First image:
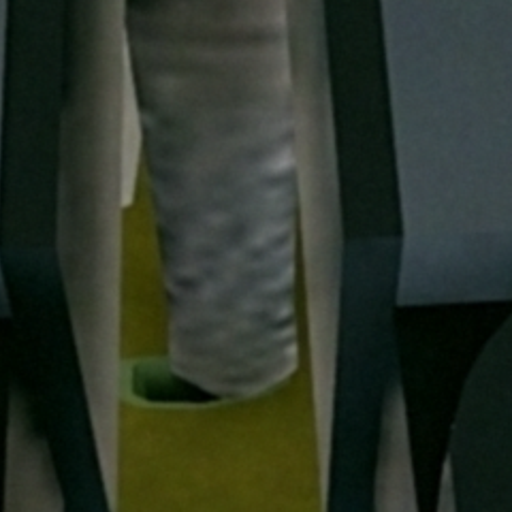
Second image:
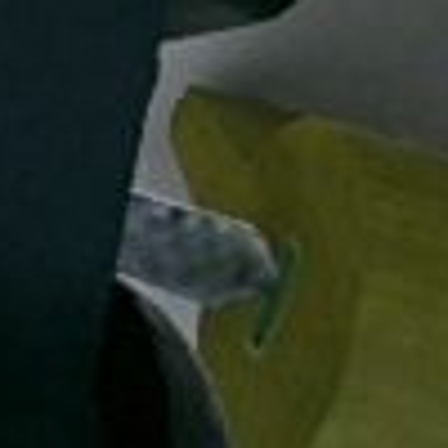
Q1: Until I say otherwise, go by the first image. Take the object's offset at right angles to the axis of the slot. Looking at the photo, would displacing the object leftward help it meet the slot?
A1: Yes

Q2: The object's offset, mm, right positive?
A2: 2.3 mm

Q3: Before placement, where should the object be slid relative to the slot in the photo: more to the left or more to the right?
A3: It should be slid more to the left.

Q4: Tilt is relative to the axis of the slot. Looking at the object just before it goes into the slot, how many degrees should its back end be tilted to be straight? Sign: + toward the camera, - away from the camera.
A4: -13°

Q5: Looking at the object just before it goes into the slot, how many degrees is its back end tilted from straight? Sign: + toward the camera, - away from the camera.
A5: +13°

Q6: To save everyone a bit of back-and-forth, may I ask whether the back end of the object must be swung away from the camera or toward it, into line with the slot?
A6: Away

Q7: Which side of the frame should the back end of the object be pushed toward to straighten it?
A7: Left

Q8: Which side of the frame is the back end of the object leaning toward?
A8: Right

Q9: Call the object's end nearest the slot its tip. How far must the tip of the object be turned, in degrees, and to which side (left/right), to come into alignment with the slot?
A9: 5 degrees, right

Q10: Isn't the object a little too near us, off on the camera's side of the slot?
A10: Yes

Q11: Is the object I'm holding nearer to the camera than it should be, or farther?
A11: It's nearer than it should be.

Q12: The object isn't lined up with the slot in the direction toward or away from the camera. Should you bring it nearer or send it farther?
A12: Farther
